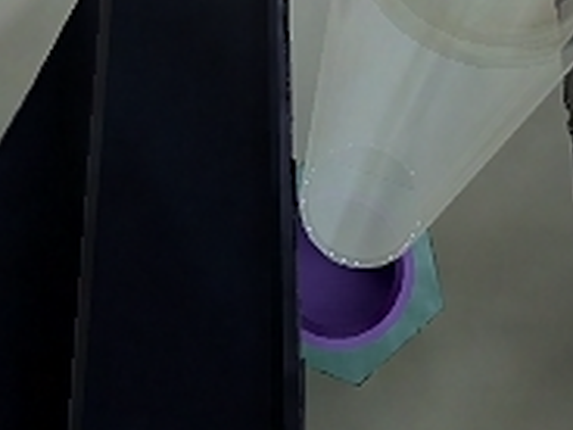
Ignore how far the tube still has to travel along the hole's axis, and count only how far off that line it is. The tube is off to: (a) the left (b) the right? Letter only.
b
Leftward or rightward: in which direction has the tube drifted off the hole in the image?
Rightward
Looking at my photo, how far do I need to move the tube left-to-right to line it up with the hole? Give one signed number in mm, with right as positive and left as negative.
-3 mm
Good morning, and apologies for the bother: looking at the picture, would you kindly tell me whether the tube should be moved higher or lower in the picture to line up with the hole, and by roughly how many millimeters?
Lower, by 7 mm
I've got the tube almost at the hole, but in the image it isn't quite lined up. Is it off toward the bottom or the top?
top
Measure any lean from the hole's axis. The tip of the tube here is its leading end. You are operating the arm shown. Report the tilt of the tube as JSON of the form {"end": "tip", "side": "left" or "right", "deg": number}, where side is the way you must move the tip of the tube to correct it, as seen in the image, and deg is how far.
{"end": "tip", "side": "right", "deg": 2}
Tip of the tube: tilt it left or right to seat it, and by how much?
Right by 2°
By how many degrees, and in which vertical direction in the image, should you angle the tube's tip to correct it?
3° up
